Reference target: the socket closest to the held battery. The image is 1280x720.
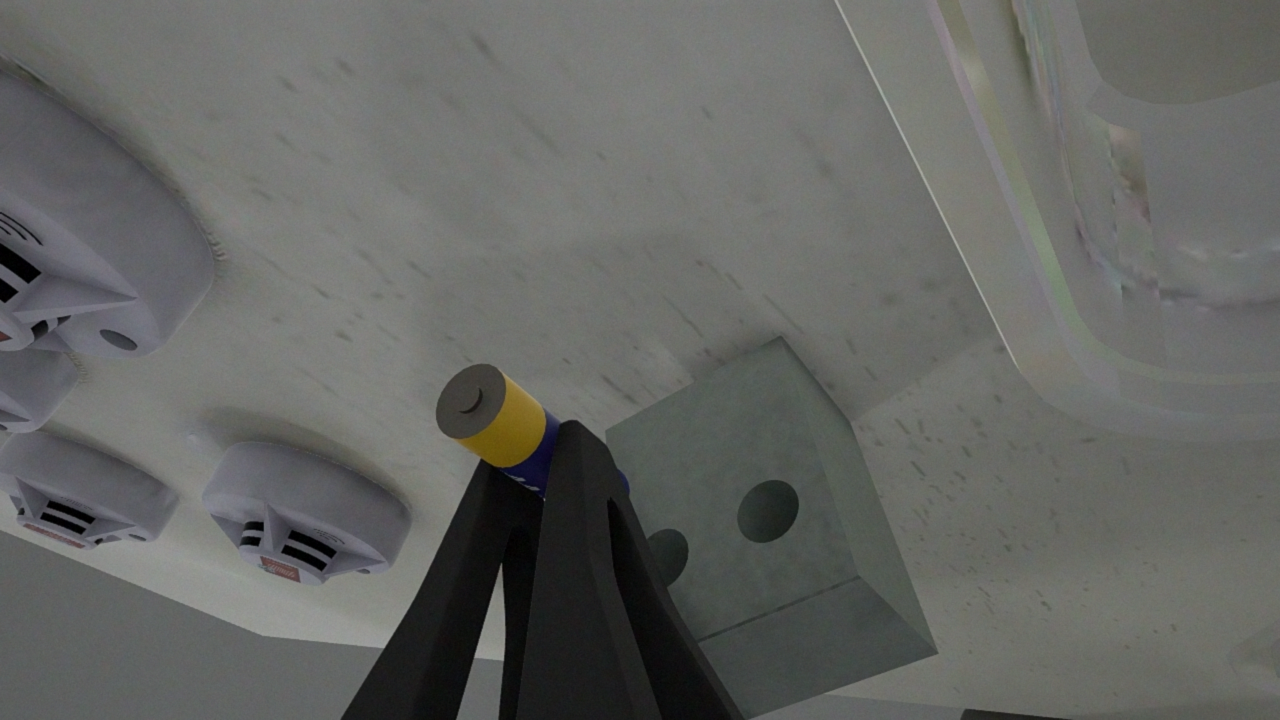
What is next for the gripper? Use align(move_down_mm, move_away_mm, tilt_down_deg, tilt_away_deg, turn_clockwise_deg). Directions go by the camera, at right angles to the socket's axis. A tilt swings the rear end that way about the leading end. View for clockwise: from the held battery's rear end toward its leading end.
align(3.1, -4.4, -1, 16, 0)
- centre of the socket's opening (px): [660, 558]
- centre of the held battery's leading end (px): [601, 496]
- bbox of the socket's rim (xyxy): [634, 528, 688, 590]
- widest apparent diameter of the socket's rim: 67 px
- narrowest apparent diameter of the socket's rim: 48 px
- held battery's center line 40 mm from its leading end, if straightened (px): [468, 396]
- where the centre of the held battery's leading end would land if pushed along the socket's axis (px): [657, 539]
